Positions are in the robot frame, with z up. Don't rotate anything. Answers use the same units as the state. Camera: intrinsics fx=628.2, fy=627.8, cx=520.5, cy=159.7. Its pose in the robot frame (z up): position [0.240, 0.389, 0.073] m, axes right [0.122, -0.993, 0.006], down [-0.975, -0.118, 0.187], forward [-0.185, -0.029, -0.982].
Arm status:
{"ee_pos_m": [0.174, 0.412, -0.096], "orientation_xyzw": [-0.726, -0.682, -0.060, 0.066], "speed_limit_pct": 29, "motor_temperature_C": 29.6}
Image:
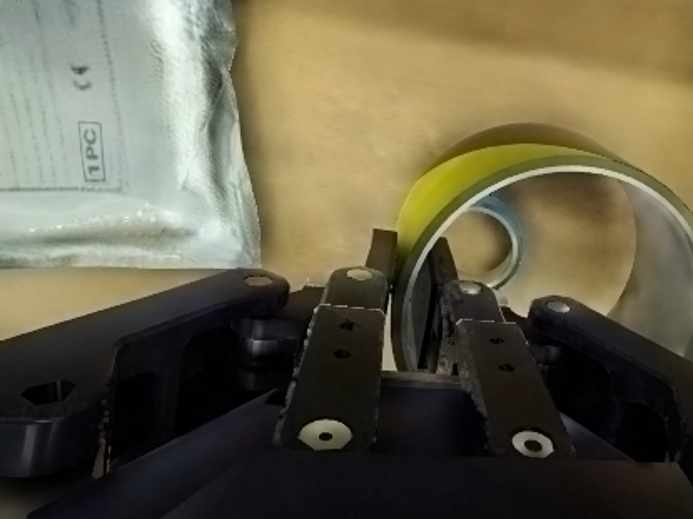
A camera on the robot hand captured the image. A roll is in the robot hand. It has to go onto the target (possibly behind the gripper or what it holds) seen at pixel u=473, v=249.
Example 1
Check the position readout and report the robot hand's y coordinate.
0.412 m
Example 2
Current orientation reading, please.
[-0.726, -0.682, -0.060, 0.066]
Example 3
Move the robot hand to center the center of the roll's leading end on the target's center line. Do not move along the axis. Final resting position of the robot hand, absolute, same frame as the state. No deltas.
[0.169, 0.429, -0.096]
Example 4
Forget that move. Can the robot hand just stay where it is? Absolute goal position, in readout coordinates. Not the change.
[0.174, 0.412, -0.096]
